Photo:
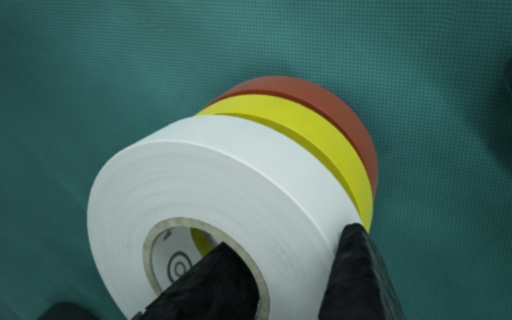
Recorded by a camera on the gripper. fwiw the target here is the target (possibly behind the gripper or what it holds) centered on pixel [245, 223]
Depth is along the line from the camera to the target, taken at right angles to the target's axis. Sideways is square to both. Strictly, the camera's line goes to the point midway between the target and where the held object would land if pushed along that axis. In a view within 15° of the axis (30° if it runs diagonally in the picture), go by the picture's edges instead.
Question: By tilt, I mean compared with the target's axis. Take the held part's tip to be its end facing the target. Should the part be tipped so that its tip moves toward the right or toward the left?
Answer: Its tip should move toward the left.
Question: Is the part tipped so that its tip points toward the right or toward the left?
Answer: Its tip points toward the right.
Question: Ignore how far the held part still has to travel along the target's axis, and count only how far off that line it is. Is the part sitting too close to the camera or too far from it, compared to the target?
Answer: Too close
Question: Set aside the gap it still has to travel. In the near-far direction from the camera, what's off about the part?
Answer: It's too near the camera.
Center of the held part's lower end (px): x=236, y=241
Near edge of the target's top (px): x=307, y=136
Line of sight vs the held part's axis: 45°
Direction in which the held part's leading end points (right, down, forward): [0.43, -0.39, 0.82]
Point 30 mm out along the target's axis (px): x=203, y=282
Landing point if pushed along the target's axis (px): x=256, y=213
